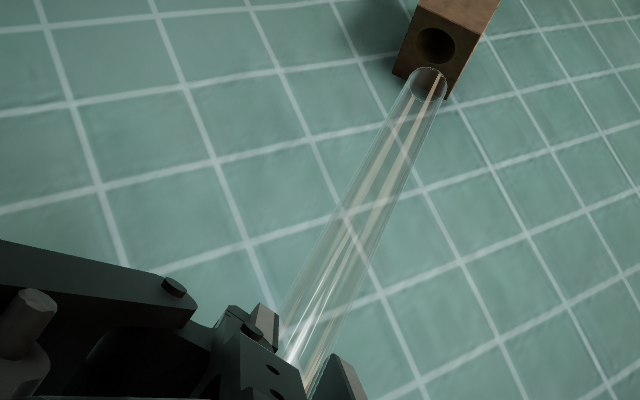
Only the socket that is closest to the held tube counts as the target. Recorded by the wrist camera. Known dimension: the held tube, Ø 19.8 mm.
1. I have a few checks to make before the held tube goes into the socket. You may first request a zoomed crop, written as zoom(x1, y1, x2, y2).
zoom(330, 0, 560, 230)
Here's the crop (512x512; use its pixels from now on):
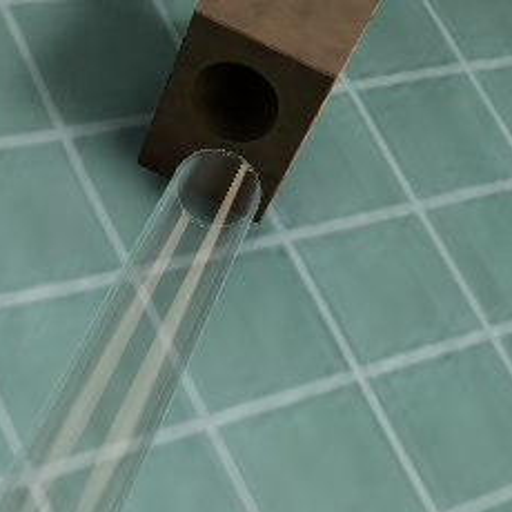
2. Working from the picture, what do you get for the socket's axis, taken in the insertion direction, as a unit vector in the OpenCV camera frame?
[0.46, -0.72, 0.52]
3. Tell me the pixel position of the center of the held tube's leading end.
(216, 189)
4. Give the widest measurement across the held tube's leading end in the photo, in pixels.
89
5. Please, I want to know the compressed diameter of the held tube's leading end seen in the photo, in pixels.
79
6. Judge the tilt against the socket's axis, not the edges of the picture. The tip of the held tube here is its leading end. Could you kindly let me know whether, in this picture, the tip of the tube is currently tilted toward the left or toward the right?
The tip is tilted toward the left.
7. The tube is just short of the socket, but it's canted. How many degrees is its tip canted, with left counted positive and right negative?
+2°
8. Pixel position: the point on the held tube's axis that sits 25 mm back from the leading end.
(189, 244)
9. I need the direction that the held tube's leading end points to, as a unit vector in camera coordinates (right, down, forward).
[0.37, -0.61, 0.70]
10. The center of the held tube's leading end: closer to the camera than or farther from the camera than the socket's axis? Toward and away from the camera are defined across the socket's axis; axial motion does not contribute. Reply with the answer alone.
Farther
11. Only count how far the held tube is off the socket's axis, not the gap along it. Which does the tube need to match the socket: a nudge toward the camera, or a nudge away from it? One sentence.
It needs a nudge toward the camera.
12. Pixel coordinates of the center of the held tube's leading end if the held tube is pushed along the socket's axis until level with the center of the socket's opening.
(239, 151)
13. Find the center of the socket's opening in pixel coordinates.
(233, 103)
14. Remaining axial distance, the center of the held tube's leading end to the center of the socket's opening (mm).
14.4 mm
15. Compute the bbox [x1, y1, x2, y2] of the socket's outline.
[190, 61, 278, 142]
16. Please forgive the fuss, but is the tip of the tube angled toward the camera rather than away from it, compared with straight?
No
